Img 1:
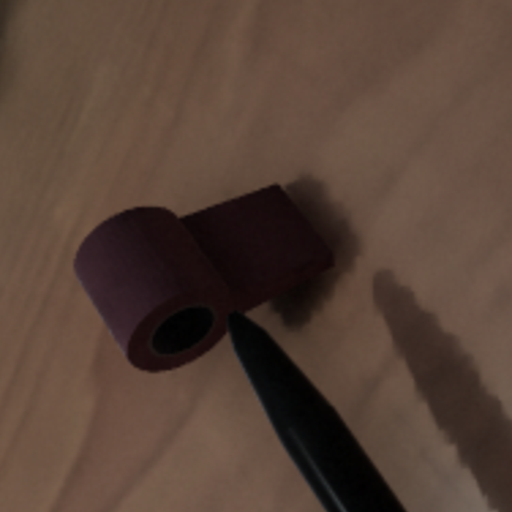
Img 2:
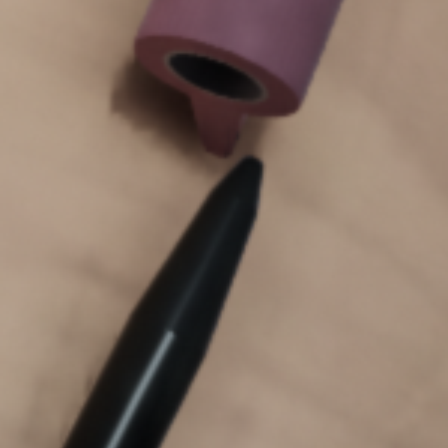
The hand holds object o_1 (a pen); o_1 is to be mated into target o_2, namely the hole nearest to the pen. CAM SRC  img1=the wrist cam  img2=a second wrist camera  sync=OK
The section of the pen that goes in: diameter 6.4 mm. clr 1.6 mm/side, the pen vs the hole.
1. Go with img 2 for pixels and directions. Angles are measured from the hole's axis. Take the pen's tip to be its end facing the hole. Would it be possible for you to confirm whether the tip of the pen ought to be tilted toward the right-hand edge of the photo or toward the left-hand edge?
It ought to be tilted toward the left-hand edge.
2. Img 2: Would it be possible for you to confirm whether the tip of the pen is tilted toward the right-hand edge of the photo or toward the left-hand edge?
It is tilted toward the right-hand edge.
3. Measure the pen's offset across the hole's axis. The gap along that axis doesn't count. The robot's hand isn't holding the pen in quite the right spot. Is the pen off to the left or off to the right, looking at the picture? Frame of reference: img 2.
It's off to the right.
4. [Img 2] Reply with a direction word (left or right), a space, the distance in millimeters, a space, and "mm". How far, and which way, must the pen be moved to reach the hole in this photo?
left 6.5 mm
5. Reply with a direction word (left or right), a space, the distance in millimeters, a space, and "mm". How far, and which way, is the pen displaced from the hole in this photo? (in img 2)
right 6.5 mm
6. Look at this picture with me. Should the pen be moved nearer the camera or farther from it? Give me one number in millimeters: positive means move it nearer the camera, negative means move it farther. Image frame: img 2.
+4.7 mm
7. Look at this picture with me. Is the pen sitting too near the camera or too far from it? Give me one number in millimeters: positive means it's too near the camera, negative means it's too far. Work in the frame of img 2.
-4.7 mm
